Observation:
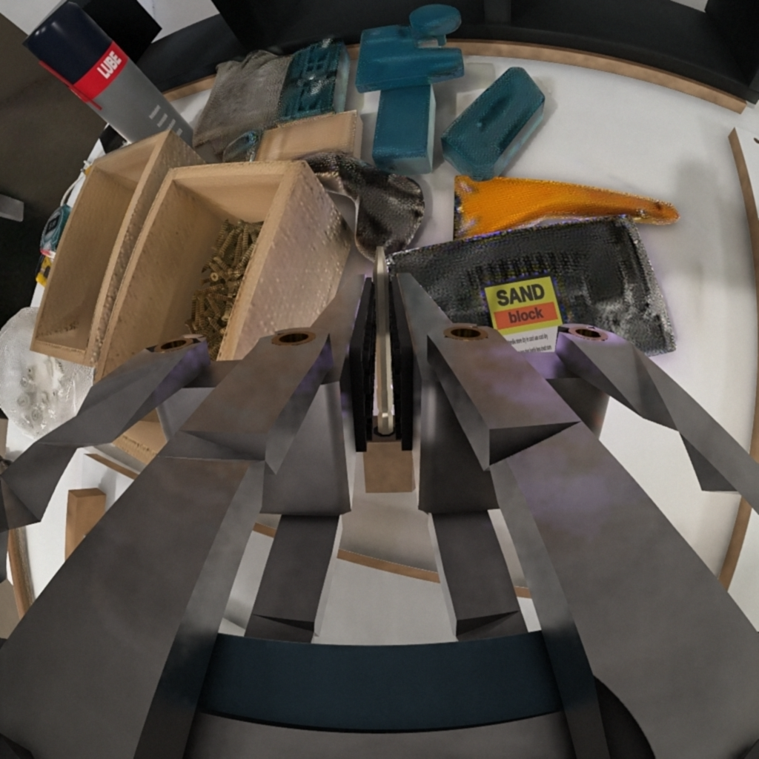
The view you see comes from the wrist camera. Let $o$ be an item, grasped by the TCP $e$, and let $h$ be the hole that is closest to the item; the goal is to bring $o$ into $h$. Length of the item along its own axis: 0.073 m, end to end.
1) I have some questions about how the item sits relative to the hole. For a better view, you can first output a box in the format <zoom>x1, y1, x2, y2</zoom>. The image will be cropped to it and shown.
<zoom>310, 360, 420, 470</zoom>
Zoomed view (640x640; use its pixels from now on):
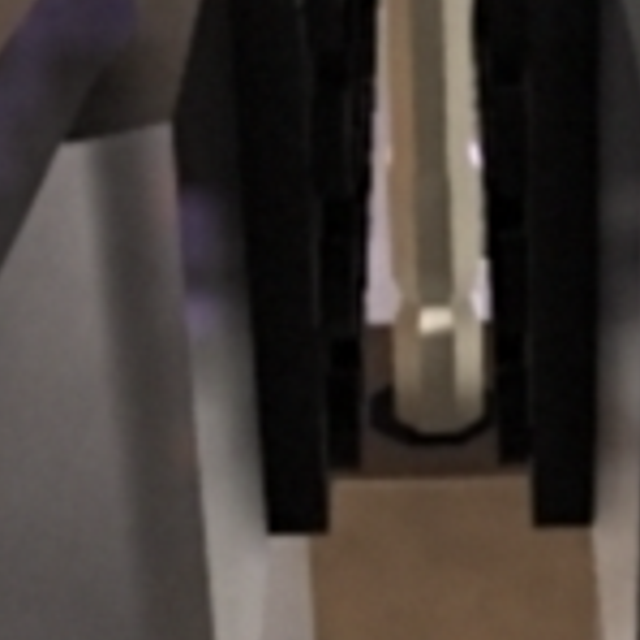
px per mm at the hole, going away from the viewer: 7.9
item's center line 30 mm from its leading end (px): (427, 25)
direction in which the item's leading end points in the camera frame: [0.03, 0.86, 0.52]
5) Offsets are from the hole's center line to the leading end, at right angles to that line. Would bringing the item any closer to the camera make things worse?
Yes
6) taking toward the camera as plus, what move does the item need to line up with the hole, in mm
-3 mm
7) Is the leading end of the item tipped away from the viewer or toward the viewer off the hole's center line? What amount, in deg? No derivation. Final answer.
away, 5 degrees
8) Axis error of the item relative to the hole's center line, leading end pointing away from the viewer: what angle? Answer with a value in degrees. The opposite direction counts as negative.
5
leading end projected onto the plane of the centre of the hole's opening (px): (440, 430)
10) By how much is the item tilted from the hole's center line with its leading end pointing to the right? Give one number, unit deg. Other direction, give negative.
0
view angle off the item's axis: 52 degrees
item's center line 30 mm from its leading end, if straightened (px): (428, 7)
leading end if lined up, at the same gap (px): (432, 384)
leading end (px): (439, 405)
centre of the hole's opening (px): (433, 409)
